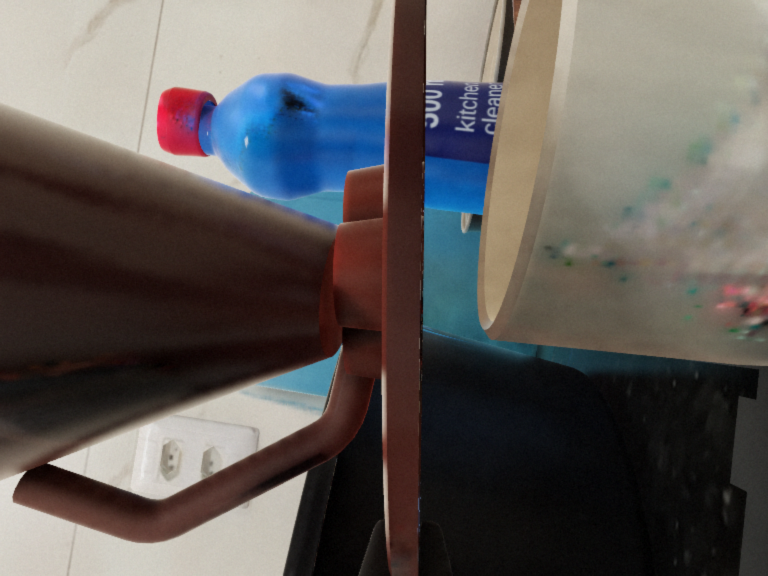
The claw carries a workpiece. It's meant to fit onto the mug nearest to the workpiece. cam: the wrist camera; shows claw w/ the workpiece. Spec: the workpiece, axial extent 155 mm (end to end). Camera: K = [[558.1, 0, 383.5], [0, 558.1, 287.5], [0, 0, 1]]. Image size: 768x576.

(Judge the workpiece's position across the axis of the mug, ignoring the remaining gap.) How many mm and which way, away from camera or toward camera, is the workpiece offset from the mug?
5 mm away from the camera.
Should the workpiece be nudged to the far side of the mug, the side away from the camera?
No
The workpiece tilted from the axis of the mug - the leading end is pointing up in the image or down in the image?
up
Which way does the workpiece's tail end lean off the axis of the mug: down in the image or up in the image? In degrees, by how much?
7° down
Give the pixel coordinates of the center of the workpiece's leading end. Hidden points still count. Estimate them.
x=422, y=272
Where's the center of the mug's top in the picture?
x=510, y=142
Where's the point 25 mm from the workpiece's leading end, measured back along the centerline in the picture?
x=318, y=271
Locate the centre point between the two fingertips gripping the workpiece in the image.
x=408, y=532
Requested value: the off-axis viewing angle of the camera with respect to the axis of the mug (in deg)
83
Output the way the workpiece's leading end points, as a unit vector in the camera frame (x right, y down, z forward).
[1.00, 0.01, -0.07]
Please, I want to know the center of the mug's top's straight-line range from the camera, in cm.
12.8 cm
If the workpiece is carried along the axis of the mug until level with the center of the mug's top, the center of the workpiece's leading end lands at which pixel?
x=486, y=281
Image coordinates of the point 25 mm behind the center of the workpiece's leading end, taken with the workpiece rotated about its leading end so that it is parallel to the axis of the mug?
x=319, y=259
